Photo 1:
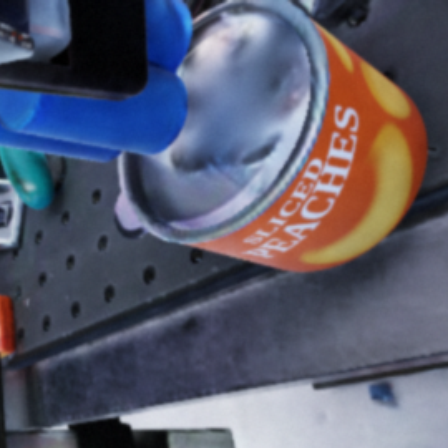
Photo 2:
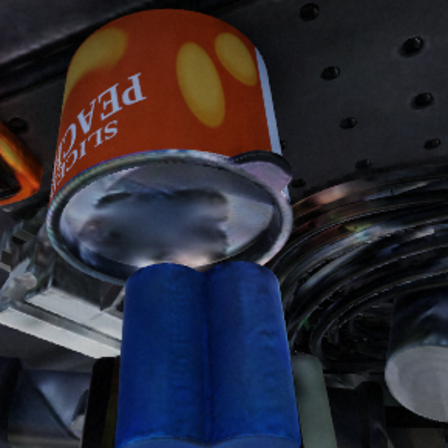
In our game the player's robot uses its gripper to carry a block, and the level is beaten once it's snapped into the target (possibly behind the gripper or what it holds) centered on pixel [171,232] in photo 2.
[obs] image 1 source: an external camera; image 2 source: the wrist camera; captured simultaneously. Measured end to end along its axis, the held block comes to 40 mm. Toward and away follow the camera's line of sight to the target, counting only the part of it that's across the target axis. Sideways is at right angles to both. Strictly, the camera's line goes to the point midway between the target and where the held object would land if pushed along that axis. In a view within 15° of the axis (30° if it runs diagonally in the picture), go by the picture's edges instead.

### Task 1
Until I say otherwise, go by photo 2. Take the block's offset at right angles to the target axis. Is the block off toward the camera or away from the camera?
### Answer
away from the camera
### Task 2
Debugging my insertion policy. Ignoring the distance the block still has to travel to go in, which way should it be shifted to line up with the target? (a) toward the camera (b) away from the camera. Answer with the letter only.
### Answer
a
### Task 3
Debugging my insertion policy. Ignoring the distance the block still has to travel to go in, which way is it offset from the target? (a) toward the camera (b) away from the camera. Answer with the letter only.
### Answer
b
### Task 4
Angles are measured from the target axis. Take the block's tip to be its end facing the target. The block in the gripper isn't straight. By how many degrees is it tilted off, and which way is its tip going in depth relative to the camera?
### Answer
8°, tip away from the camera
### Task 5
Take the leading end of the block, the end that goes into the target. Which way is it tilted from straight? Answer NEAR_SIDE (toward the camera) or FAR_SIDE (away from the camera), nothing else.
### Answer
FAR_SIDE
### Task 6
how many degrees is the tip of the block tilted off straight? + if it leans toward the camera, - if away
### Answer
-8°
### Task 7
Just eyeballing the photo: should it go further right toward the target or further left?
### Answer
It should go further left.
